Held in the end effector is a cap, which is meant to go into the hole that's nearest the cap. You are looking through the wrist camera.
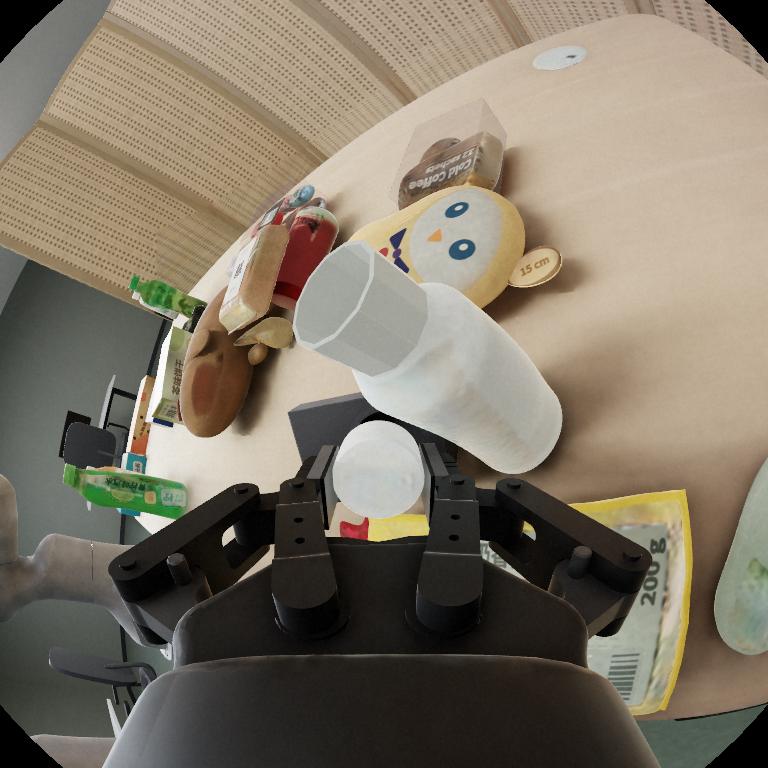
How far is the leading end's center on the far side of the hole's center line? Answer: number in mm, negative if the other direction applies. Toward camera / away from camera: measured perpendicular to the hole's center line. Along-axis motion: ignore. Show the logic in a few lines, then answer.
Leading end at (379, 458), hole at (387, 446)
Gap along the axis ≈ 22.9 mm
Pushed straight in, it lands at (385, 442)
Its miss has a component of 3.0 px towards the camera
Scale that way ≈ 1.76 px/mm
Offset = 3.0 / 1.76 = 1.7 mm
Answer: -1.7

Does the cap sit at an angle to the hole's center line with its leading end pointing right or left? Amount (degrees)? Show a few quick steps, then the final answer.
Leading end at (379, 458)
20 mm back along its center line: (378, 476)
If it were straight, that would be at (373, 476)
The difference has a component of 4.8 px right
At about 2.43 px/mm, that's 4.8 / 2.43 = 2.0 mm
Its tail end leans asin(2.0 / 20) = 6° that way, so its leading end points left
Answer: left, 6 degrees

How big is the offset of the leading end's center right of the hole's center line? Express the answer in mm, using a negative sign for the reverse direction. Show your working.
Leading end at (379, 458), hole at (387, 446)
Gap along the axis ≈ 22.9 mm
Pushed straight in, it lands at (385, 442)
Its miss has a component of 3.8 px left
Scale that way ≈ 1.89 px/mm
Offset = 3.8 / 1.89 = 2.0 mm
Answer: -2.0

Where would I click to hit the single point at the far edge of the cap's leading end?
(368, 492)

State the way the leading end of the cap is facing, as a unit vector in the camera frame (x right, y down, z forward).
[0.02, -0.17, 0.99]

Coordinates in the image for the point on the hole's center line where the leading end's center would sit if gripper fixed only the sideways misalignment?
(382, 462)
